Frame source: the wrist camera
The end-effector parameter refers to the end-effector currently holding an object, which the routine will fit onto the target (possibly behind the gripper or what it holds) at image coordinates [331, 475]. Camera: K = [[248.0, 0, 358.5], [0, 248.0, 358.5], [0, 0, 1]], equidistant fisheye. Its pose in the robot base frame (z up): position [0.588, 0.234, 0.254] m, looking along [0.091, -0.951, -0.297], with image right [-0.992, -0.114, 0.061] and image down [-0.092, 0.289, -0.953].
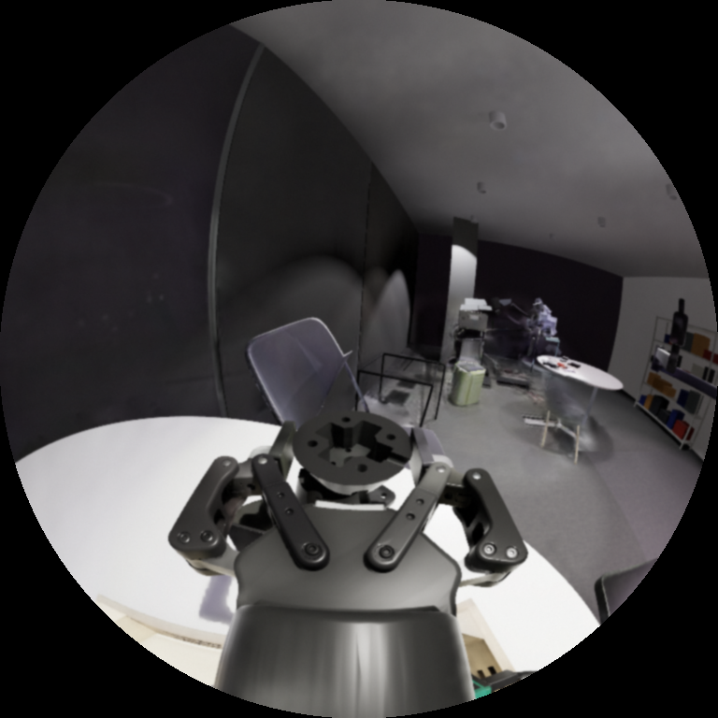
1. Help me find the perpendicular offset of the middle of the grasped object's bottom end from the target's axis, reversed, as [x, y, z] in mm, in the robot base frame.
[13.6, -1.6, 0.0]
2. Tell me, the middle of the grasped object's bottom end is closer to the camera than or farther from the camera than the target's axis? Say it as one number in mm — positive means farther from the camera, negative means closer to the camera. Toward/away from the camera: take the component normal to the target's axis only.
-3.6
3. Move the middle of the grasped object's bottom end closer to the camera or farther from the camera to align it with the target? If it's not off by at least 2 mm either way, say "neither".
Farther
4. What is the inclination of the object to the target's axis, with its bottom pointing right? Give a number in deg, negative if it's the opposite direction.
+0.5
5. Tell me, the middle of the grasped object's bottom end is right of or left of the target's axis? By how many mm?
Right, 13.2 mm
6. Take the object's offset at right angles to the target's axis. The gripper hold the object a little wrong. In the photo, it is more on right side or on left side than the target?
Right side
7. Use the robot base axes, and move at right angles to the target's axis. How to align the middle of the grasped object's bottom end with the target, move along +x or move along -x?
+x
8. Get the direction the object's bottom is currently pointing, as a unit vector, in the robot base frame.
[-0.01, -0.02, -1.00]
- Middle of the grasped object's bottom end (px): (351, 469)
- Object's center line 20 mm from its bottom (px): (352, 446)
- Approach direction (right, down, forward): [-0.06, 0.95, 0.30]
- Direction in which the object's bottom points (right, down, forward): [-0.05, 0.95, 0.32]
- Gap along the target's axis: 10.1 mm
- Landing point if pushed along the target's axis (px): (350, 479)
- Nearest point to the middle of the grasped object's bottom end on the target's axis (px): (331, 464)
